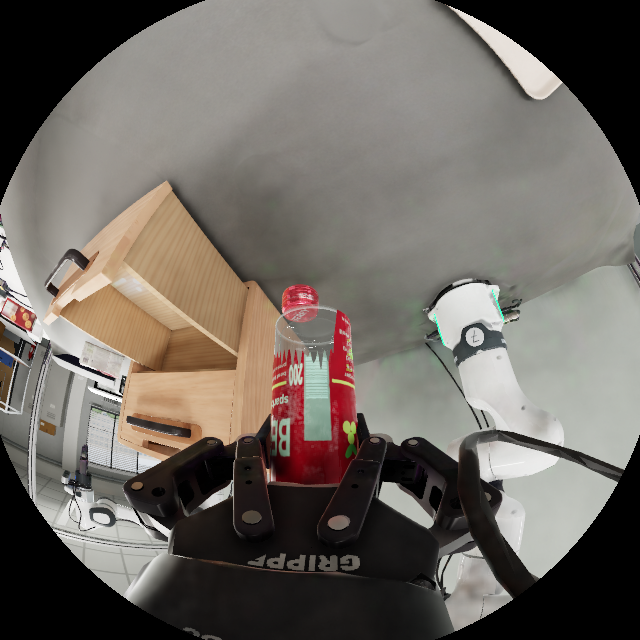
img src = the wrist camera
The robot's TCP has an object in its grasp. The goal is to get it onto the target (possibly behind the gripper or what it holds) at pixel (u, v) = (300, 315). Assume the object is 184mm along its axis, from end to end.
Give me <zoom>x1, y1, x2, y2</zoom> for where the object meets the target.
<zoom>230, 270, 410, 450</zoom>
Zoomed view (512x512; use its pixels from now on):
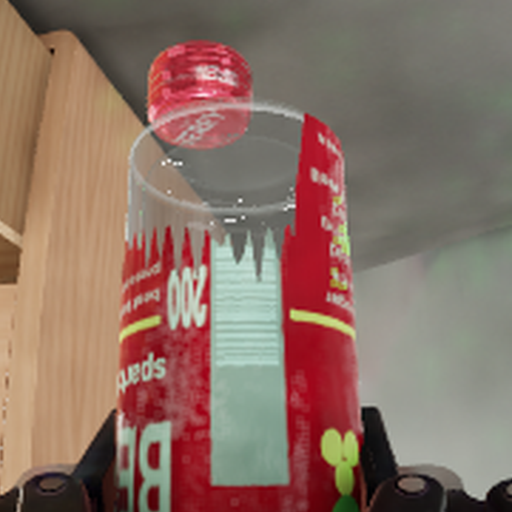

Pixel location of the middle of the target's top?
(199,128)

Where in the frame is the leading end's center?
(235,150)

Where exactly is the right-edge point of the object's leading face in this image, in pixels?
(331,151)

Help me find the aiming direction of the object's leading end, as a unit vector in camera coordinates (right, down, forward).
[-0.02, -0.84, 0.54]

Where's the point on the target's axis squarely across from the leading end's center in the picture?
(198,150)

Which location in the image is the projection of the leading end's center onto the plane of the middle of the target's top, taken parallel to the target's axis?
(235,129)

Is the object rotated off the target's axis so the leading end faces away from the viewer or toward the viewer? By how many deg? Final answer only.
away, 3°

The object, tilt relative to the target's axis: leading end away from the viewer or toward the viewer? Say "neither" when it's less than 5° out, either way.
neither

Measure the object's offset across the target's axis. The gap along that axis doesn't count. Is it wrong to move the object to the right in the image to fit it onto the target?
Yes

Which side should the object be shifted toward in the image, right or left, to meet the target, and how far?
Left, 9.4 mm
